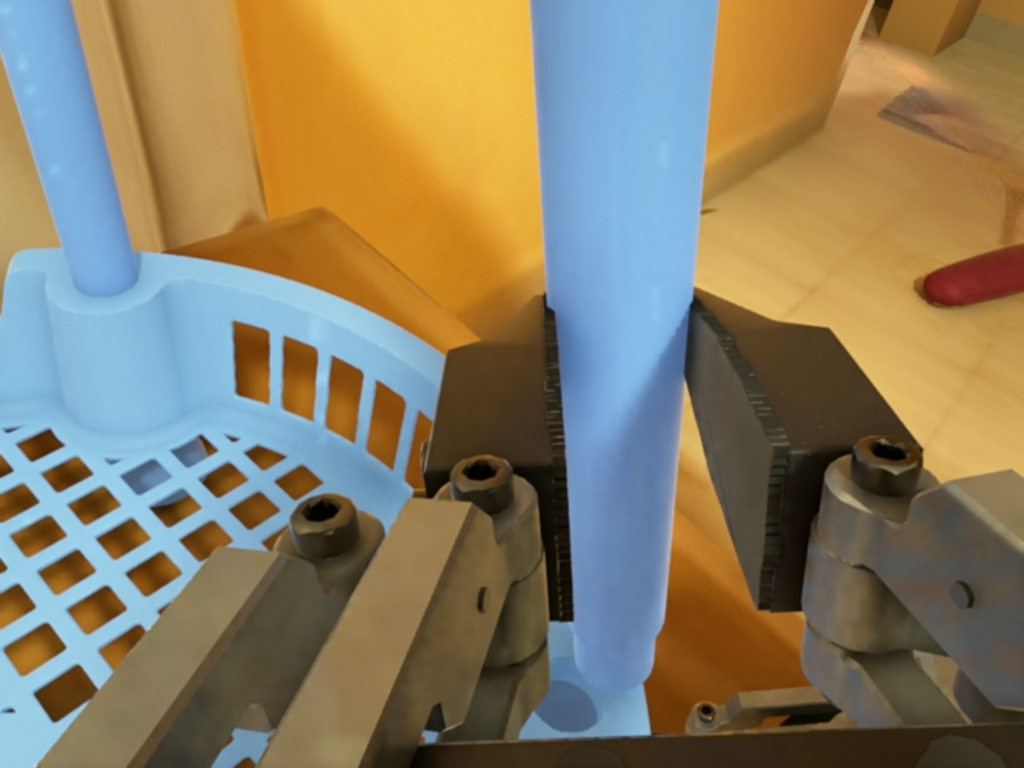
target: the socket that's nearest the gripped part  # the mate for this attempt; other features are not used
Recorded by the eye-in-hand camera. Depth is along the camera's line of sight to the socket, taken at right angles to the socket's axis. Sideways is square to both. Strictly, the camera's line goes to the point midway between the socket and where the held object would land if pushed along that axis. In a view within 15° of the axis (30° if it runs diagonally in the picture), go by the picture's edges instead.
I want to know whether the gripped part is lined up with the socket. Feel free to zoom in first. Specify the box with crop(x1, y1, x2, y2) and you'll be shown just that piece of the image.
crop(420, 408, 780, 768)
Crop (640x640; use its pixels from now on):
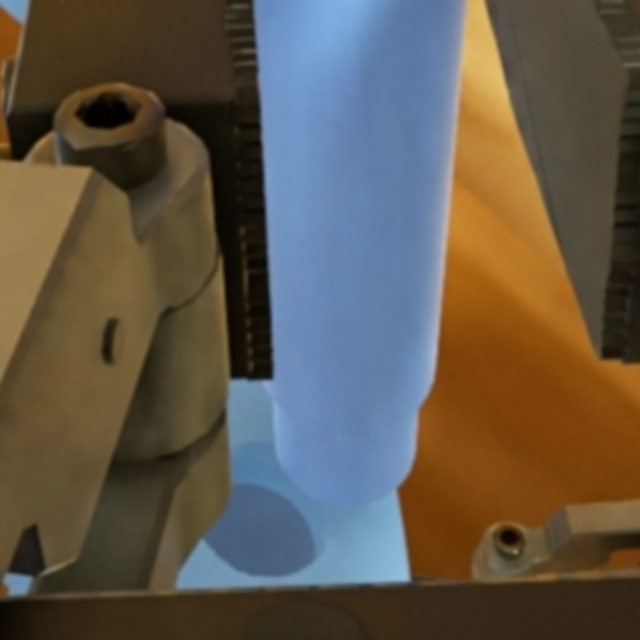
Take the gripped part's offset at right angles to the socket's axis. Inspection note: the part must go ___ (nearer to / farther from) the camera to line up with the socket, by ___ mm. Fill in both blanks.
Nearer to, 6 mm
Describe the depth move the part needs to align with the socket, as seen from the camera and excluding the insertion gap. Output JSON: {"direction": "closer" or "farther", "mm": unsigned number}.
{"direction": "closer", "mm": 6}
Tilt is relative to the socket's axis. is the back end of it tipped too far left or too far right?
left
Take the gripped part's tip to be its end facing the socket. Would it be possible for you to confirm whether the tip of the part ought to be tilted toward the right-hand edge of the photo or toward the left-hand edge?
It ought to be tilted toward the left-hand edge.
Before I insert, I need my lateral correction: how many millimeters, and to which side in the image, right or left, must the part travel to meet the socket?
7 mm, left
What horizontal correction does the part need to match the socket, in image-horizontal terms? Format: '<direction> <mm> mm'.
left 7 mm
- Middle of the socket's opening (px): [263, 507]
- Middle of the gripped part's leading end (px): [344, 444]
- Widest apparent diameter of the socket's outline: 144 px
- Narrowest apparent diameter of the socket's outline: 129 px
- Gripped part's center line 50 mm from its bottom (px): [348, 199]
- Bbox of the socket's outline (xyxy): [193, 442, 332, 577]
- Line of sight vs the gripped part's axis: 30 deg
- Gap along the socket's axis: 12 mm
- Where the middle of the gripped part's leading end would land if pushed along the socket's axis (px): [327, 489]
